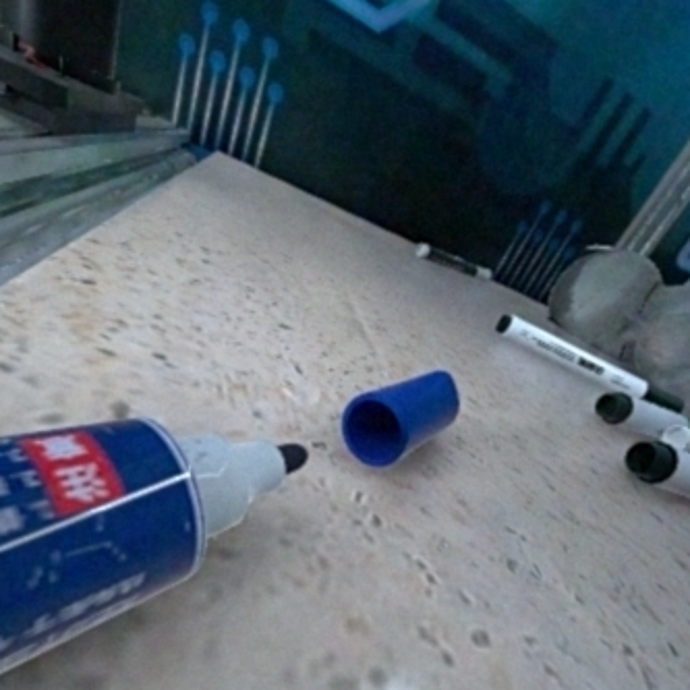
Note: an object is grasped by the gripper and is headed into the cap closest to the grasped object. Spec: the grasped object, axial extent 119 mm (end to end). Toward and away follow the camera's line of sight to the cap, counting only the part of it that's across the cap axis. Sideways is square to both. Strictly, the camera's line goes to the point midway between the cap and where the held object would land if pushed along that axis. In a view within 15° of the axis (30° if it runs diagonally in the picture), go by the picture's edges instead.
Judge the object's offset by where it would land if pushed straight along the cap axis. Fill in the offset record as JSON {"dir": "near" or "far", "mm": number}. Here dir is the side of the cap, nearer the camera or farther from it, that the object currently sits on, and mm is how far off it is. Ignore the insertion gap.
{"dir": "near", "mm": 1.5}
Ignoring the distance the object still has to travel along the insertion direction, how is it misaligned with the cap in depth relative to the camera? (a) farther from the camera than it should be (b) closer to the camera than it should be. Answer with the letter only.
b
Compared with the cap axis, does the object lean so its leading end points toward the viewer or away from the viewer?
toward
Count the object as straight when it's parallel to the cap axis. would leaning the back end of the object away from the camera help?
no
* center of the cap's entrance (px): (372, 430)
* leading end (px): (305, 453)
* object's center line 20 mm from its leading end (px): (188, 489)
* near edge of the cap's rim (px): (397, 419)
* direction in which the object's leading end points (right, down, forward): [0.59, -0.18, 0.78]
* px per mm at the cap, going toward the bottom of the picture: 5.0
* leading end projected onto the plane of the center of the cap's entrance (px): (375, 422)
